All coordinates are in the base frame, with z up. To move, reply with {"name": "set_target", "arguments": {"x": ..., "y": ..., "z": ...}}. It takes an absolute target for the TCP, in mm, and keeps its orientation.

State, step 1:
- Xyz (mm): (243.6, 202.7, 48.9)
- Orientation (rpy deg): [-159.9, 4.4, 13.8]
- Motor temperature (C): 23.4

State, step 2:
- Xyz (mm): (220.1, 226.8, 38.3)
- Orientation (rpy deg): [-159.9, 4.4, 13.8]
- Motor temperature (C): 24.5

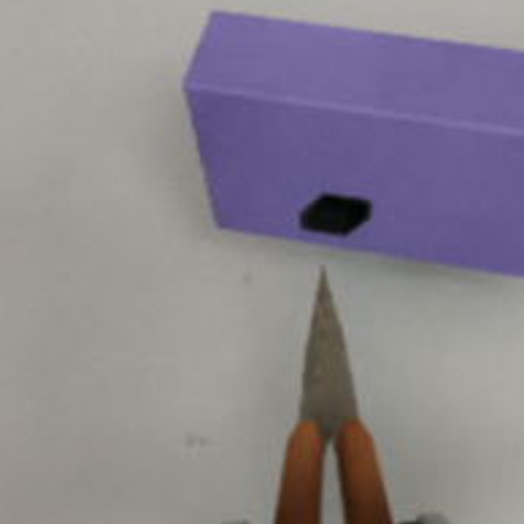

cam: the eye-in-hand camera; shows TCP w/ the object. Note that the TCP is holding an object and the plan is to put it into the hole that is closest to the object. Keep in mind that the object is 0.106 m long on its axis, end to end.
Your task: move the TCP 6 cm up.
{"name": "set_target", "arguments": {"x": 220.1, "y": 226.8, "z": 98.3}}

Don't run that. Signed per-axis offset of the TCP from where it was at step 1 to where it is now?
(-23.5, 24.1, -10.6)
